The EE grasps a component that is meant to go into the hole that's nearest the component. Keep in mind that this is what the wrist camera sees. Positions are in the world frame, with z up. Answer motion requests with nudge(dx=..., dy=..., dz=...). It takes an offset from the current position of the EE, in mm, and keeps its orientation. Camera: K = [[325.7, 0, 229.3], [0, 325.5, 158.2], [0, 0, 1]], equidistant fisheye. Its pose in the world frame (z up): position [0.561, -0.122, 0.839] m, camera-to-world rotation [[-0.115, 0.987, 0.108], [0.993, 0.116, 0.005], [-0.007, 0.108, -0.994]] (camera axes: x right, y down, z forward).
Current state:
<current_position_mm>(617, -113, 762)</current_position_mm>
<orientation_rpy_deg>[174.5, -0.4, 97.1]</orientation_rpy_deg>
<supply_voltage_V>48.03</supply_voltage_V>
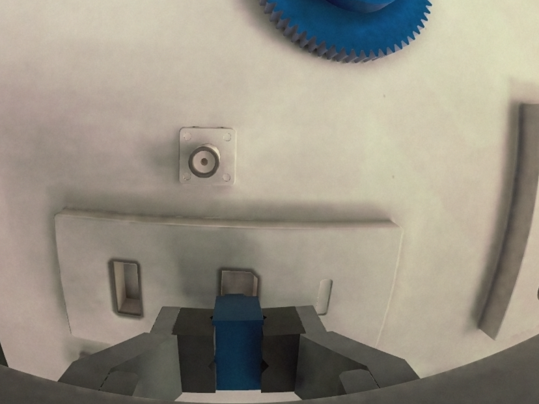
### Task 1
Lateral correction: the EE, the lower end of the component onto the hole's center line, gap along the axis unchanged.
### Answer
nudge(dx=-4, dy=0, dz=0)
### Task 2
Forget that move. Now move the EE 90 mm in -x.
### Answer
nudge(dx=-90, dy=0, dz=0)
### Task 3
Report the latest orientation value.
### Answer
[174.5, -0.4, 97.1]
